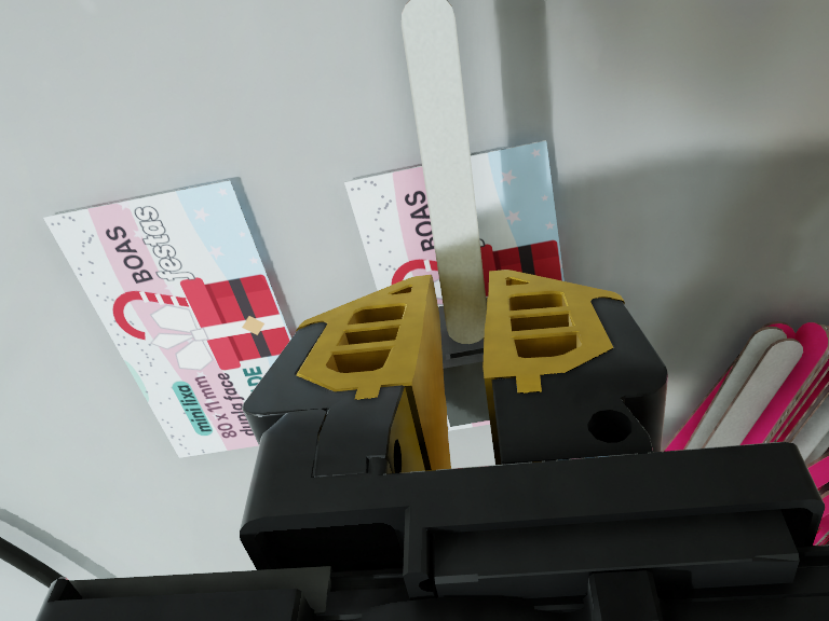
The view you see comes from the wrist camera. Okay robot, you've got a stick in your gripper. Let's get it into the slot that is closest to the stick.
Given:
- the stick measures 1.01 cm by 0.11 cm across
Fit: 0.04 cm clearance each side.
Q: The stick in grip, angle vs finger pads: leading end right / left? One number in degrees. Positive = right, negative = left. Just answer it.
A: 0

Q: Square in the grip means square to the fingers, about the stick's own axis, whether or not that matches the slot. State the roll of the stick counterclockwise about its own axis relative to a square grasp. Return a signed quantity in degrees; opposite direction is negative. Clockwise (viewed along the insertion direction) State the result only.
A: 3

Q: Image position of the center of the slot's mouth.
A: (471, 352)

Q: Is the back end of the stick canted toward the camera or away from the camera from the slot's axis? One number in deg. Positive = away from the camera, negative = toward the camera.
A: 1

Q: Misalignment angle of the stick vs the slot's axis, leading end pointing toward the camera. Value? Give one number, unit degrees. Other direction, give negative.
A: 1

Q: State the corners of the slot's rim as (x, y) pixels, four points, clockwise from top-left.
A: (449, 354), (492, 346), (493, 351), (450, 358)

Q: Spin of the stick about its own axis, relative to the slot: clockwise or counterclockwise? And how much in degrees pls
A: 0 degrees

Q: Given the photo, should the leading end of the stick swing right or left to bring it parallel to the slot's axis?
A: right

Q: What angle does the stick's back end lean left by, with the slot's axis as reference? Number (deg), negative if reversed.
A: -4

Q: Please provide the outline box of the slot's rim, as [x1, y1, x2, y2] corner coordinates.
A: [449, 346, 493, 358]

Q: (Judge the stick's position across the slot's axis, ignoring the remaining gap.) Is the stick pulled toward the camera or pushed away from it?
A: pulled

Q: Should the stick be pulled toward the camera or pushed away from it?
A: pushed

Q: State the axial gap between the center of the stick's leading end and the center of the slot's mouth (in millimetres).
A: 5.0

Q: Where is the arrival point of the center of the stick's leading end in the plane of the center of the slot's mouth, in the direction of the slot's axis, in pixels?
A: (473, 358)

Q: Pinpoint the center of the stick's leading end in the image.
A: (469, 342)
